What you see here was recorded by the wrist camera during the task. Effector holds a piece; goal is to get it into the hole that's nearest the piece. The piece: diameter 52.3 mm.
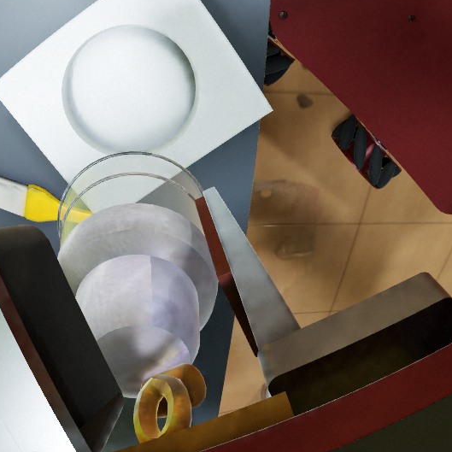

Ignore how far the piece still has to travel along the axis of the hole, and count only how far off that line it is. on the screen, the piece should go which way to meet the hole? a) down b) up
b
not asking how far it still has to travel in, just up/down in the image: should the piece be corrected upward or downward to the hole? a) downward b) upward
b
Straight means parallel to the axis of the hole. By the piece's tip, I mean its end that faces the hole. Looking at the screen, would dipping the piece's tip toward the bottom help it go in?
Yes
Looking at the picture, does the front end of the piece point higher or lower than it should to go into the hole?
higher
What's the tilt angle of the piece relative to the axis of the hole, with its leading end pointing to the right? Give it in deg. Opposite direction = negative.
-1
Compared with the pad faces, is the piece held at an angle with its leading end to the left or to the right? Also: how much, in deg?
0°
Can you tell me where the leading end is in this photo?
x=134, y=223
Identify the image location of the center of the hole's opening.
x=130, y=92
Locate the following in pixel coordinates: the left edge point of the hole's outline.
x=61, y=95
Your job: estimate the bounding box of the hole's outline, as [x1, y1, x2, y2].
[61, 24, 199, 158]
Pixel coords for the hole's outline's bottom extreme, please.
x=131, y=158
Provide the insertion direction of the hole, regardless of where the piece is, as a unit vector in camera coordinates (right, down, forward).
[-0.06, -0.45, 0.89]
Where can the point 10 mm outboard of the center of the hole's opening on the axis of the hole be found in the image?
x=129, y=94
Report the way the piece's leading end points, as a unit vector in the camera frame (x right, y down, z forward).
[-0.08, -0.53, 0.85]
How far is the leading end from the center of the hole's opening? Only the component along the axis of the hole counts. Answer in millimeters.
Can't tell exactly when looking along the axis: about 30 to 48 mm. A look from the side would help.
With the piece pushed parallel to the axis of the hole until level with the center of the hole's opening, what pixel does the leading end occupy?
x=135, y=193
